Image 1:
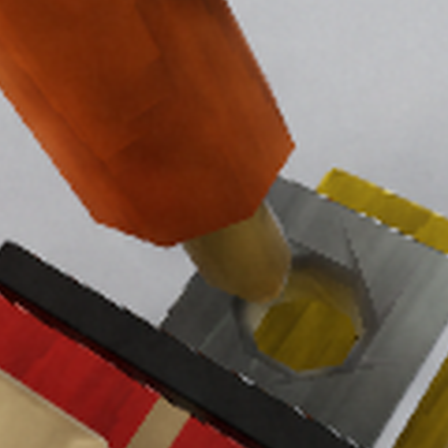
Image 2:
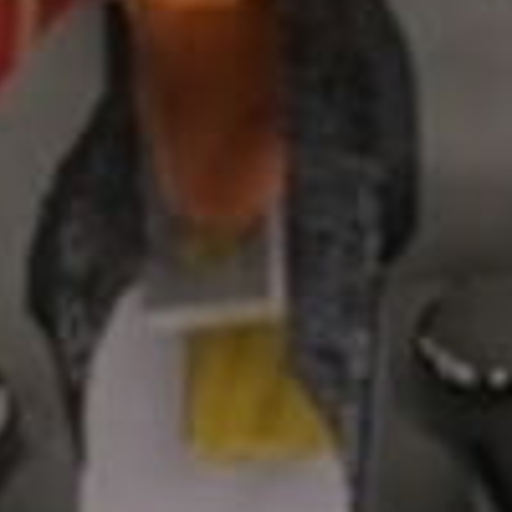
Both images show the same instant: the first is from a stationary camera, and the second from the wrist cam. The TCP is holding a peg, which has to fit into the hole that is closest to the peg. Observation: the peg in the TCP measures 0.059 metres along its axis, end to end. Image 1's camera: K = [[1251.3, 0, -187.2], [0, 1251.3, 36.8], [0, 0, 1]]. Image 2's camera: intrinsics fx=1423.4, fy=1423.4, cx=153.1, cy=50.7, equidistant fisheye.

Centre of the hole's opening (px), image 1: (303, 313)
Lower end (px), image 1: (262, 285)
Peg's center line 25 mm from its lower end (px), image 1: (128, 65)
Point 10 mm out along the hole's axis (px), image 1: (297, 251)
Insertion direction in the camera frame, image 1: [0.33, 0.56, 0.76]
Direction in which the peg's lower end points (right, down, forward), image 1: [0.52, 0.63, 0.57]
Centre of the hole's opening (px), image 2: (204, 235)
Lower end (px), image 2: (226, 228)
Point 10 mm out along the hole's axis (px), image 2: (176, 203)
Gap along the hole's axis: 1.2 mm
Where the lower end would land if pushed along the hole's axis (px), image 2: (229, 231)
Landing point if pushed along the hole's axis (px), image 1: (263, 292)
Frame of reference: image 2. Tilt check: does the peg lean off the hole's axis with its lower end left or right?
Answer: Left
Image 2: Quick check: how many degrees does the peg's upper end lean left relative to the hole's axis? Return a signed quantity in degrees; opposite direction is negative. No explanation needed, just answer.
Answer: -16
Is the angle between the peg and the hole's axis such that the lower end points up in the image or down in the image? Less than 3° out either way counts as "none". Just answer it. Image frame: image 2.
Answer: none
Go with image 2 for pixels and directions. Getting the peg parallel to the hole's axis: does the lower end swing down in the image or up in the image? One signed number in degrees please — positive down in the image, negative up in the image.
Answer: 0
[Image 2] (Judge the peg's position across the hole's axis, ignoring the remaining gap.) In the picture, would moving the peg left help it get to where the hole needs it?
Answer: Yes
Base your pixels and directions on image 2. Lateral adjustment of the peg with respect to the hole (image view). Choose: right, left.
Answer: Left
